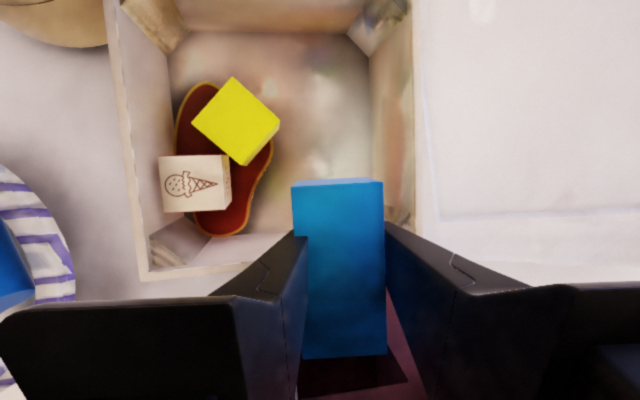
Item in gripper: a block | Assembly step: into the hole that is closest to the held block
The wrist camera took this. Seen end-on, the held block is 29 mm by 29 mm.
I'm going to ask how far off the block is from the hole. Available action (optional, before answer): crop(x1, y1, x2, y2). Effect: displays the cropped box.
crop(270, 30, 640, 400)
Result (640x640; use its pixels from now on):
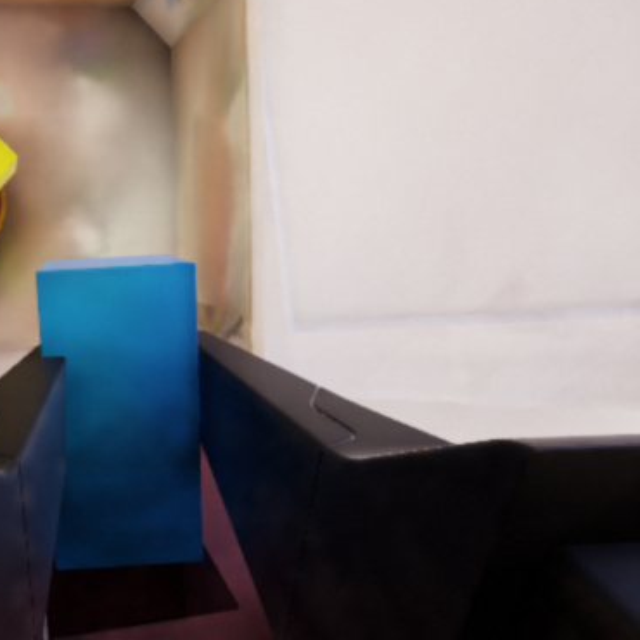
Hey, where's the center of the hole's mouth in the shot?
[124, 559]
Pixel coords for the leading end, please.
[122, 523]
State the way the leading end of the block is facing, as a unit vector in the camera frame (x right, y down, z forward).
[0.05, 0.99, 0.13]
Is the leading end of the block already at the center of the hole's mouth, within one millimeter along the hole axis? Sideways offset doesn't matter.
yes
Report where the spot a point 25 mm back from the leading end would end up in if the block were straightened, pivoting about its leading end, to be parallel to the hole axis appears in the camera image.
[116, 416]
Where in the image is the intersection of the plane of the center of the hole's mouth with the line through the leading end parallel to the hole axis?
[123, 525]
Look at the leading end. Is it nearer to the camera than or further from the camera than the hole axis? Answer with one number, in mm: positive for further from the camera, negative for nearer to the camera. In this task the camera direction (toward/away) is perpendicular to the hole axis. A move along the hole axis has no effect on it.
11.4
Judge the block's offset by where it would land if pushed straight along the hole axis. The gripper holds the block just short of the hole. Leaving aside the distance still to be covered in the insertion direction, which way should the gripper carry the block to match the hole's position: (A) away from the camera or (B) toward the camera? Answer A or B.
B
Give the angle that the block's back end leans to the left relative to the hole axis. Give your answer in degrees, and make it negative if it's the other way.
-1
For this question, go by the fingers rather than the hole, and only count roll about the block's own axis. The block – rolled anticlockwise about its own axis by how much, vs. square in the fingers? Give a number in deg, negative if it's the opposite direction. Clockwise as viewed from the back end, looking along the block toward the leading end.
0
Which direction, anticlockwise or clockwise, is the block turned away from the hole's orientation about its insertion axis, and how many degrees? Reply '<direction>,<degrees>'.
clockwise,6
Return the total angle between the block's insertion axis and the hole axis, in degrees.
1
